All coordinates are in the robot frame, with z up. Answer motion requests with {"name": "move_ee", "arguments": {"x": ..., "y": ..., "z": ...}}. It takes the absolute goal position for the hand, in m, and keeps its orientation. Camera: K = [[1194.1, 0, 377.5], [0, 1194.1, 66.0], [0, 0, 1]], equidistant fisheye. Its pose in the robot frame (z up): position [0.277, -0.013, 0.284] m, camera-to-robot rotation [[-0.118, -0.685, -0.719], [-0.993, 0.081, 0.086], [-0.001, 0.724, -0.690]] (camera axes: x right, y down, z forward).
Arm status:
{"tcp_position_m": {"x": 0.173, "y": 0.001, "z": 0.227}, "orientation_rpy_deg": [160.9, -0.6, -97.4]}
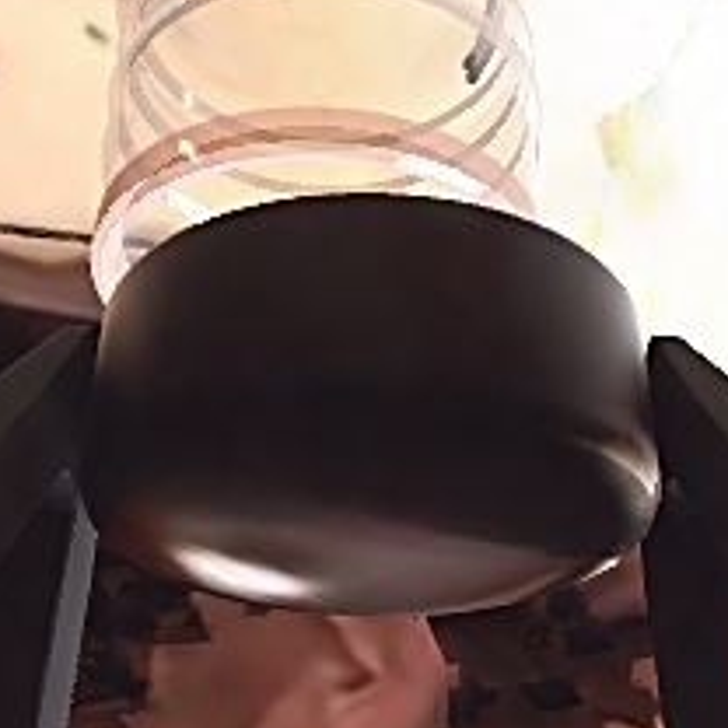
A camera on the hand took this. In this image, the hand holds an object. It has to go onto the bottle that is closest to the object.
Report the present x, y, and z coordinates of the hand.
{"x": 0.173, "y": 0.001, "z": 0.227}

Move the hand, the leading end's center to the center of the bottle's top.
{"name": "move_ee", "arguments": {"x": 0.176, "y": 0.006, "z": 0.222}}

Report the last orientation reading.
[160.9, -0.6, -97.4]
